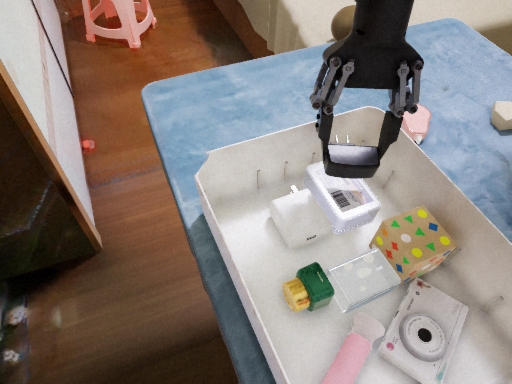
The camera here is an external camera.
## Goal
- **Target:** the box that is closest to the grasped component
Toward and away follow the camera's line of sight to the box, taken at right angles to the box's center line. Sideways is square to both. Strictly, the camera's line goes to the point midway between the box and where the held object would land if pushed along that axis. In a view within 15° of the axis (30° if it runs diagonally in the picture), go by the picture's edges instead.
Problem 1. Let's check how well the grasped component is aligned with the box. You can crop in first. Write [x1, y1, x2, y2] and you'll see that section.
[300, 130, 420, 250]
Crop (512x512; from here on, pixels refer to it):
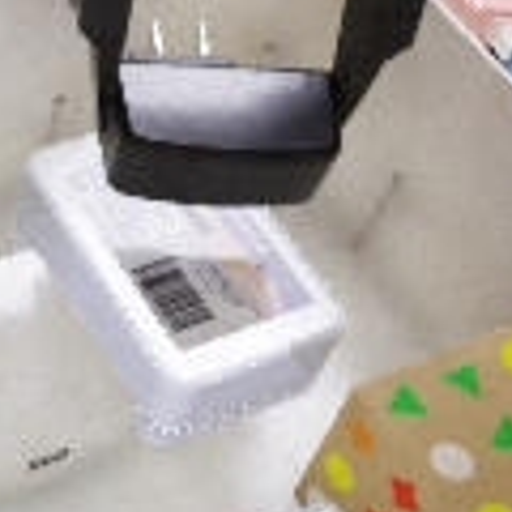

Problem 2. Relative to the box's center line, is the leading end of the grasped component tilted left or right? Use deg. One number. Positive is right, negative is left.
-2

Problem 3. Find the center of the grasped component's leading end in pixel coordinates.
(206,162)

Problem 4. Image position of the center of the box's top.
(181,236)

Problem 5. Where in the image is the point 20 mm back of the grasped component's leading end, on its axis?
(226,117)

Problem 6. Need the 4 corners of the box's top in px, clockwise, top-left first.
(15,154), (186,100), (360,324), (176,393)

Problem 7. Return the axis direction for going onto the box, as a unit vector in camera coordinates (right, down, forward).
[-0.04, 0.60, 0.80]

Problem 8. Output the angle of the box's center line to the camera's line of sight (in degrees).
41°

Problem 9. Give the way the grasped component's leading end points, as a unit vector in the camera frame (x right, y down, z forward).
[-0.05, 0.54, 0.84]

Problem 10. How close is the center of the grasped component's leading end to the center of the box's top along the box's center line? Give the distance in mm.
31.5 mm

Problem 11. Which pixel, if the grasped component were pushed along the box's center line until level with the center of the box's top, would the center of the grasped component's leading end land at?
(180,234)

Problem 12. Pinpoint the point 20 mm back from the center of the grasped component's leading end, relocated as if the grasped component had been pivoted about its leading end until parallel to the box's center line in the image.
(224,112)
